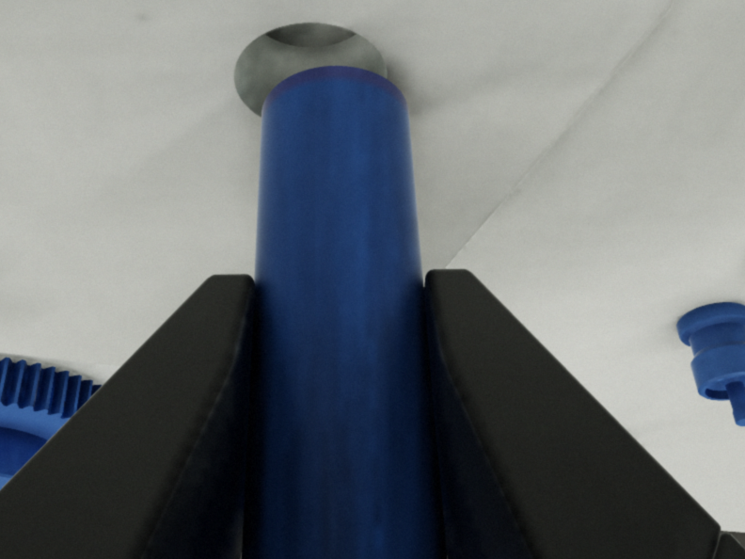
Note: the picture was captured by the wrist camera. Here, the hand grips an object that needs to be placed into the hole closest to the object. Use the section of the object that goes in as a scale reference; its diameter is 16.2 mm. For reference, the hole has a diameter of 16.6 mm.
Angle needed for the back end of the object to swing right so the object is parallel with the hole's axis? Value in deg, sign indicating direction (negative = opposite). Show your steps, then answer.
Leading end at (335, 113)
30 mm back along its center line: (341, 365)
If it were straight, that would be at (342, 365)
The difference has a component of 1.7 px left
At about 11.07 px/mm, that's 1.7 / 11.07 = 0.2 mm
Its back end leans asin(0.2 / 30) = 0° that way
Answer: 0
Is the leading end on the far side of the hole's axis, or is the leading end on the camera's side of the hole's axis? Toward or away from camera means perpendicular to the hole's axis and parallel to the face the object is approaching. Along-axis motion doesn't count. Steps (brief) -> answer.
Leading end at (335, 113), hole at (310, 80)
Gap along the axis ≈ 3.5 mm
Pushed straight in, it lands at (334, 90)
Its miss has a component of 10.0 px away from the camera
Scale that way ≈ 6.16 px/mm
Offset = 10.0 / 6.16 = 1.6 mm
Answer: far side
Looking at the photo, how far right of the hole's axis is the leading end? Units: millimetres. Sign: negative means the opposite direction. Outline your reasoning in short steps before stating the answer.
Leading end at (335, 113), hole at (310, 80)
Gap along the axis ≈ 3.5 mm
Pushed straight in, it lands at (334, 90)
Its miss has a component of 23.3 px right
Scale that way ≈ 8.95 px/mm
Offset = 23.3 / 8.95 = 2.6 mm
Answer: 2.6
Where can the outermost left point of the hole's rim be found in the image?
(234, 82)
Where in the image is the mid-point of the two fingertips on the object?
(352, 295)
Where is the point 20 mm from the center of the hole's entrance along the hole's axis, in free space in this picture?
(312, 231)
